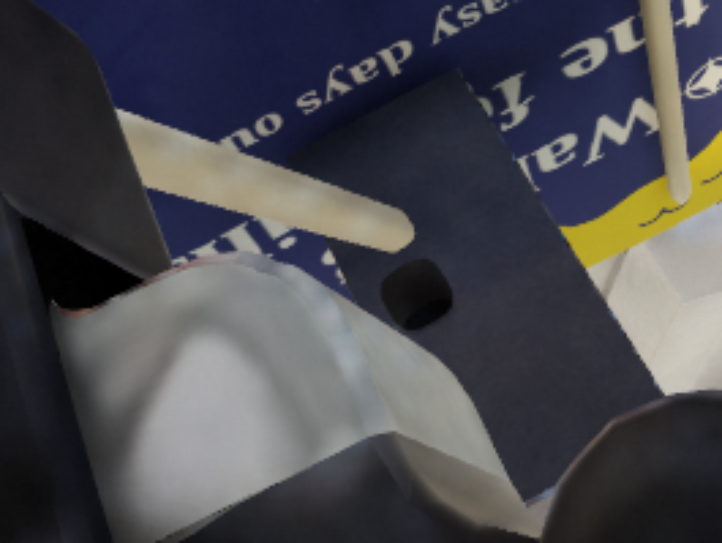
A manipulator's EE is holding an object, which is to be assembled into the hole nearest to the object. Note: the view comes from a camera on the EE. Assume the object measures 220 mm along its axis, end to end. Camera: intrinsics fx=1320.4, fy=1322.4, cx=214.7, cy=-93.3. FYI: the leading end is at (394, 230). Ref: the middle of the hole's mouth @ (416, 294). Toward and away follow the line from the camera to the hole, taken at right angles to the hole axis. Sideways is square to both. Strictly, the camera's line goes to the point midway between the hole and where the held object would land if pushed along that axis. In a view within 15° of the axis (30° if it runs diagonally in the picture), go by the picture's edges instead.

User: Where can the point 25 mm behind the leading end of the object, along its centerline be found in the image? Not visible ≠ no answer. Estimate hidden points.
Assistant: (345, 215)
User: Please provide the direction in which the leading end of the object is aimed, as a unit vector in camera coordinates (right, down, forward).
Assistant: [0.36, 0.29, 0.89]
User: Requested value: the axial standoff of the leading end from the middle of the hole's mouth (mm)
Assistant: 20.2
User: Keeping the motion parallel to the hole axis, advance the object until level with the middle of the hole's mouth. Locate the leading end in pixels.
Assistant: (423, 285)
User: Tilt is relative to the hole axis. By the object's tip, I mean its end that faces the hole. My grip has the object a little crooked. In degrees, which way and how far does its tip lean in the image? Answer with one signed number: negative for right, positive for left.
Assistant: -10°
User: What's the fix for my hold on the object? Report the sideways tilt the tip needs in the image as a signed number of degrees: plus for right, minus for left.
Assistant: -10°
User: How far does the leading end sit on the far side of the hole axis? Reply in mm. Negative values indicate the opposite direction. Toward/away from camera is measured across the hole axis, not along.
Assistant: 0.6
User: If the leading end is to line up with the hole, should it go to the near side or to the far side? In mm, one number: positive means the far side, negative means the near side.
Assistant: -0.6
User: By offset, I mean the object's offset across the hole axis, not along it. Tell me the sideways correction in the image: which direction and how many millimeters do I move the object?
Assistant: Left, 1.5 mm
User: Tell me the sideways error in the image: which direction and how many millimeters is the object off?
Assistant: Right, 1.5 mm
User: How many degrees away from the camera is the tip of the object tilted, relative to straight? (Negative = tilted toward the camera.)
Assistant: 16°
